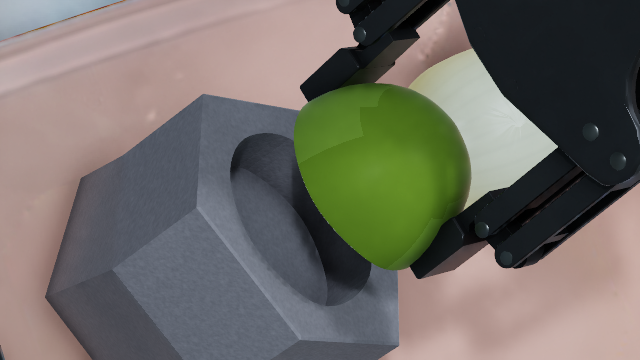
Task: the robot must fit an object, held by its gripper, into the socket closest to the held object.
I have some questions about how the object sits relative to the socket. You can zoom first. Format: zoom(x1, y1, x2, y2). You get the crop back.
zoom(130, 10, 480, 360)
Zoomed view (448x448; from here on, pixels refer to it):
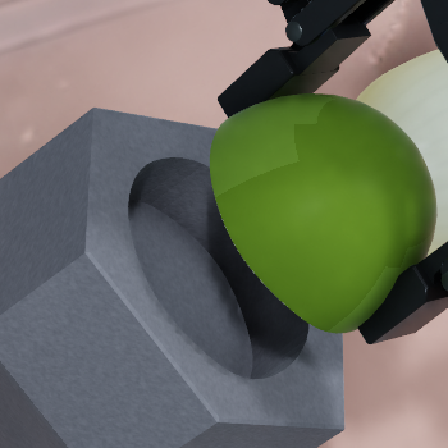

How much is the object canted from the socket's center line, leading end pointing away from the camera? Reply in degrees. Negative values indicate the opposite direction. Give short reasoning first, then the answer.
Leading end at (302, 222)
20 mm back along its center line: (370, 174)
If it were straight, that would be at (371, 173)
The difference has a component of 0.9 px nearer to the camera
At about 2.26 px/mm, that's 0.9 / 2.26 = 0.4 mm
Its rear end leans asin(0.4 / 20) = 1° that way, so its leading end points further from the camera
Answer: 1

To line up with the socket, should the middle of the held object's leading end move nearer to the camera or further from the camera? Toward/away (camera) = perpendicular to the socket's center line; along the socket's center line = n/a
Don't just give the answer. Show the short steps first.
Leading end at (302, 222), socket at (221, 267)
Gap along the axis ≈ 24.3 mm
Pushed straight in, it lands at (220, 280)
Its miss has a component of 8.1 px nearer to the camera
Scale that way ≈ 2.41 px/mm
Offset = 8.1 / 2.41 = 3.4 mm
Answer: further

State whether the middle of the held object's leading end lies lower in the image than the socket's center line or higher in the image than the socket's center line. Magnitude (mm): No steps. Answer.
lower, 2.0 mm

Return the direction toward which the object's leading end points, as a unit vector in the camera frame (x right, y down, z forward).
[-0.69, 0.50, 0.52]

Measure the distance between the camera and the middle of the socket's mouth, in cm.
66.3 cm
